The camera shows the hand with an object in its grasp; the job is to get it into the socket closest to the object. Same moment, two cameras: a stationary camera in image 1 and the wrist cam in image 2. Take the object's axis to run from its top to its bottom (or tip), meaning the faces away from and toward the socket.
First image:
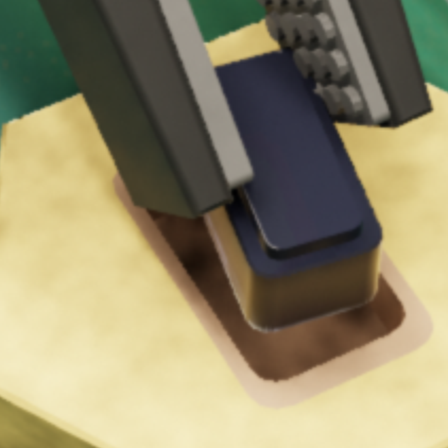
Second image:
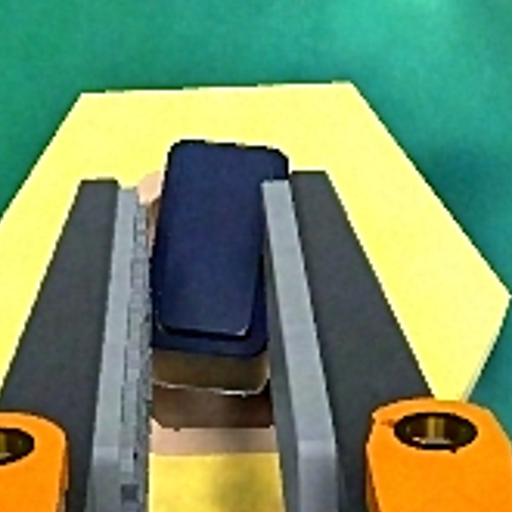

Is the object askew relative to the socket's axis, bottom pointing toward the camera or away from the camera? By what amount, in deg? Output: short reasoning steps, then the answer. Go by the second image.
Bottom at x=218, y=286
10 mm back along its center line: x=216, y=247
If it were straight, that would be at x=215, y=253
The difference has a component of 6.3 px away from the camera
At about 8.13 px/mm, that's 6.3 / 8.13 = 0.8 mm
Its top leans asin(0.8 / 10) = 5° that way, so its bottom points toward the camera
Answer: 5° toward
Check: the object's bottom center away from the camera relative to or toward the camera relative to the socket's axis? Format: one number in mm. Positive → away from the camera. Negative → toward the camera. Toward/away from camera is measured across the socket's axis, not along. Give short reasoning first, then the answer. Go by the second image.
The second image: bottom at x=218, y=286, socket at x=222, y=305
The first image: bottom at x=274, y=218, socket at x=270, y=252
Let g be the gap along the axis, d the offset away from the second image's camera, and s the offset to the right in the second image
s ≈ -0.3 mm
In the second image it looks 2.3 mm out along the axis: 0.36 g + 0.93 d = 2.3
In the first image it looks 3.6 mm out along the axis: 0.61 g - 0.67 d - 0.43 s = 3.6
Solving: g = 5.9 mm, d = 0.2 mm
Answer: +0.2
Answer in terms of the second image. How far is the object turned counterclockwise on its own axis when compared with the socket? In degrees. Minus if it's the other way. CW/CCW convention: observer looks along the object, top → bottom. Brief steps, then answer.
Across its bottom, its midline runs from x=158, y=279 to x=279, y=292
Matched to the socket, that would run from x=157, y=288 to x=279, y=284
So it's rolled about 9° clockwise
Answer: -9
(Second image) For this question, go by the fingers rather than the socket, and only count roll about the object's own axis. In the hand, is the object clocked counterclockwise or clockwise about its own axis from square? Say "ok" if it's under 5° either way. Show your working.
Across its bottom, its midline runs from x=158, y=279 to x=279, y=292
Square in the fingers, that would run from x=157, y=288 to x=279, y=283
So it's rolled about 9° clockwise
Answer: clockwise
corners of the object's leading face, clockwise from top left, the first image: x=169, y=137, x=294, y=103, x=383, y=302, x=253, y=340
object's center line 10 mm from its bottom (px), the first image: x=278, y=165
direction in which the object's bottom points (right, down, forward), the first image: [-0.05, 0.62, 0.79]
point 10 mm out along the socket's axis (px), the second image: x=220, y=274
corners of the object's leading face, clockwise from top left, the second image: x=174, y=181, x=290, y=193, x=266, y=399, x=141, y=384
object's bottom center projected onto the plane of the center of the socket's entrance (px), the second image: x=220, y=304
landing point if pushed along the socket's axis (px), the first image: x=273, y=252
